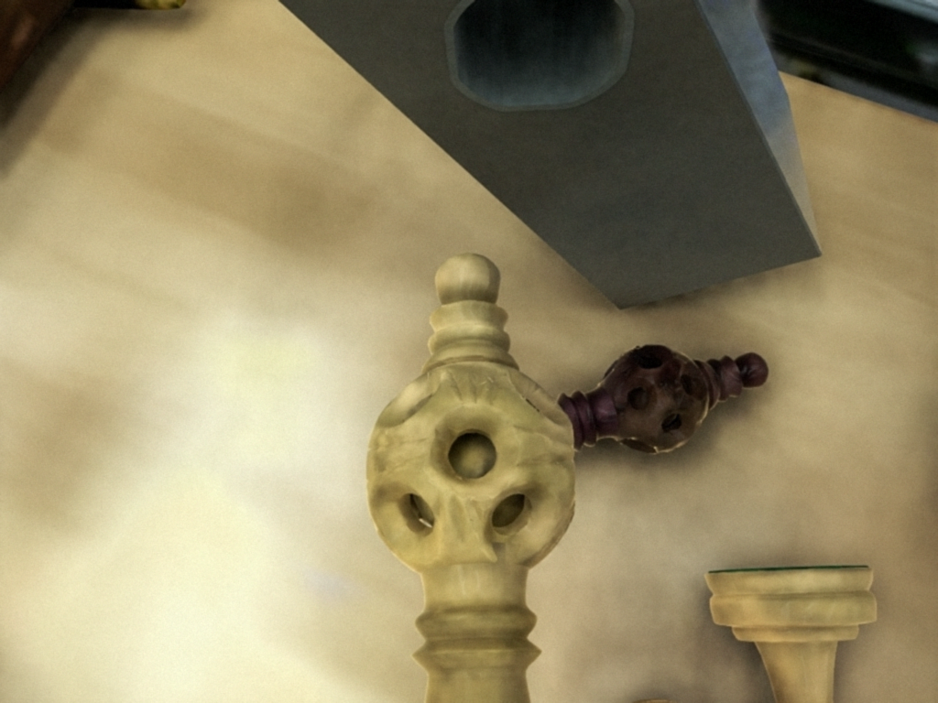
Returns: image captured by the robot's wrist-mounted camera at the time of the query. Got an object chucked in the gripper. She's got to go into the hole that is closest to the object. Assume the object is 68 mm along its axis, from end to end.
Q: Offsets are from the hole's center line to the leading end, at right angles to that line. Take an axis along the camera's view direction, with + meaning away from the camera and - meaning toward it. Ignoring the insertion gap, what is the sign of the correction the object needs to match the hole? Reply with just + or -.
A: +
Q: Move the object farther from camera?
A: Yes
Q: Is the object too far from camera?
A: No
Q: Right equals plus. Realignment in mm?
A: 10 mm
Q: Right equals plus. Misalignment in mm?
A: -10 mm
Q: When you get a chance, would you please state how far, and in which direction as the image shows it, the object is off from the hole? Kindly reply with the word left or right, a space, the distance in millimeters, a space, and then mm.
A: left 10 mm
